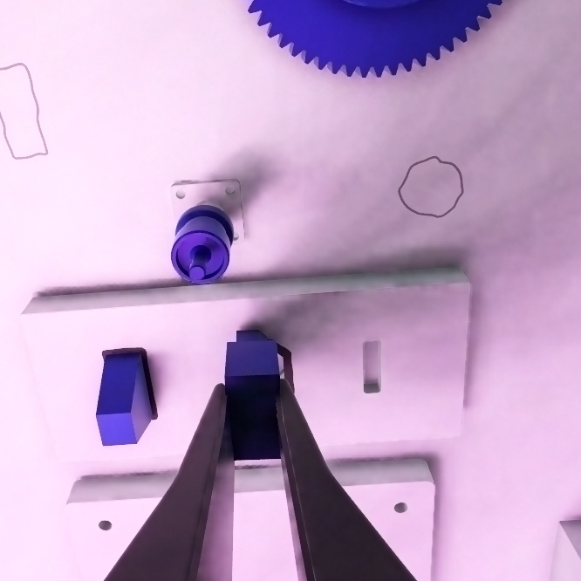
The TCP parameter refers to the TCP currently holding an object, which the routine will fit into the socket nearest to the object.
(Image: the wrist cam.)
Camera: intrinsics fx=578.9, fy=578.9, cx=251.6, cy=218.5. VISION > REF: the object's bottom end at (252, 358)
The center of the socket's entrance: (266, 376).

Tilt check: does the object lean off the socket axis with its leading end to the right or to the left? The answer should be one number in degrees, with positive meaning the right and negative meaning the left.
-1
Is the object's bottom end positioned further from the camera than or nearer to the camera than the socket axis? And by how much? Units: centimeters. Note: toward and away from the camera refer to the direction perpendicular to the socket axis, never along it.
nearer, 0.71 cm
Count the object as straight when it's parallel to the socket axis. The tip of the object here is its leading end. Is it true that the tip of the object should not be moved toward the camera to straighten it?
No
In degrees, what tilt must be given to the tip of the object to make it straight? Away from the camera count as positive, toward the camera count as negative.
-7°
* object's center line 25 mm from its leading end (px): (253, 414)
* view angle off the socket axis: 37°
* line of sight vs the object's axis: 29°
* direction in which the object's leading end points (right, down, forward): [-0.01, -0.26, 0.97]
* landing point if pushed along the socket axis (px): (252, 354)
